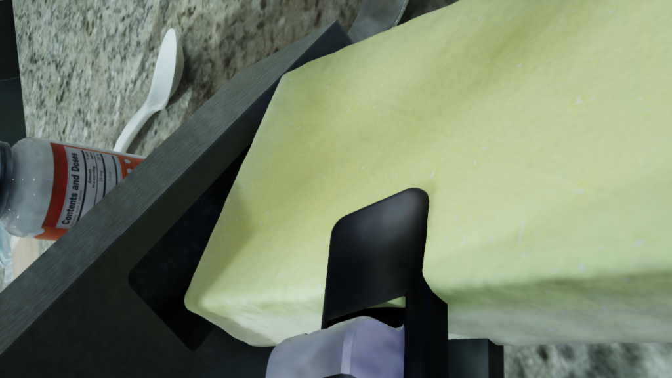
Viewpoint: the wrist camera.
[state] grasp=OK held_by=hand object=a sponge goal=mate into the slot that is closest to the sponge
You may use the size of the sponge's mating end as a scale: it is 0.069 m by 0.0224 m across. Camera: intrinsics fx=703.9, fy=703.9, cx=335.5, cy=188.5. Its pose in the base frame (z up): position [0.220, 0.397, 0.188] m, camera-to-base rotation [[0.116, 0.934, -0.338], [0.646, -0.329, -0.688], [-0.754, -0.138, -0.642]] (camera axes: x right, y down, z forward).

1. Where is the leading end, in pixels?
(264, 202)
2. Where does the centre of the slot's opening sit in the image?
(246, 216)
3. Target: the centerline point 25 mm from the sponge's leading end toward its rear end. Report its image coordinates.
(334, 185)
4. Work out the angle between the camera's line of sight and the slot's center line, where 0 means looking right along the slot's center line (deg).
35
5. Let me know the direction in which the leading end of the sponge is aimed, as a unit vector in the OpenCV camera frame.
[-0.71, 0.16, 0.69]
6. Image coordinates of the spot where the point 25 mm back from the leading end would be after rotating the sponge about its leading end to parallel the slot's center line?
(329, 183)
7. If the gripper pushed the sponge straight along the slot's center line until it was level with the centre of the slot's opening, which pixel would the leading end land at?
(234, 210)
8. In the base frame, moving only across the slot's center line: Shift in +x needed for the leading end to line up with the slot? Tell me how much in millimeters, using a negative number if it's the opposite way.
+1.1
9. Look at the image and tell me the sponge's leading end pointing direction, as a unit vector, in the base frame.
[-0.17, -0.98, 0.07]
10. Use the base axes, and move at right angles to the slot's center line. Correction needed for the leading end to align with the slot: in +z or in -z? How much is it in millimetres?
3.7 mm -z
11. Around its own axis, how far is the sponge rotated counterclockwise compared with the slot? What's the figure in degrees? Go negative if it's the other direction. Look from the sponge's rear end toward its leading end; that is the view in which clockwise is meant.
+17
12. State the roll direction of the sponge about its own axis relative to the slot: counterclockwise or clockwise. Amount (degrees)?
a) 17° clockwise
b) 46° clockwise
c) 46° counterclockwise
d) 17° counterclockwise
d
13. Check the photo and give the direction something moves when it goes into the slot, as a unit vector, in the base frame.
[-0.16, -0.99, 0.00]
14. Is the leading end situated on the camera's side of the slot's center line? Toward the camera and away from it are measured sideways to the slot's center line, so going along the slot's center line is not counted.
Yes
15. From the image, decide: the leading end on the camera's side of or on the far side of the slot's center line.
Camera's side
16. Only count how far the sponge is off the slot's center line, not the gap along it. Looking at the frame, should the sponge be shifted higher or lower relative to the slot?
Lower
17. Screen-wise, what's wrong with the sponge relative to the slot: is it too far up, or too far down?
It's too far up on the screen.
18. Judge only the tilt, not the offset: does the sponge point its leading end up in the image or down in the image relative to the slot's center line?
Up
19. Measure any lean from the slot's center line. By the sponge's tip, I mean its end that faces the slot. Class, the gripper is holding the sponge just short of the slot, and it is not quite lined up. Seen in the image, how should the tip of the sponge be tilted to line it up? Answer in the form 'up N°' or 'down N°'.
down 2°
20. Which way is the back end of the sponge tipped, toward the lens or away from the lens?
Away from the lens
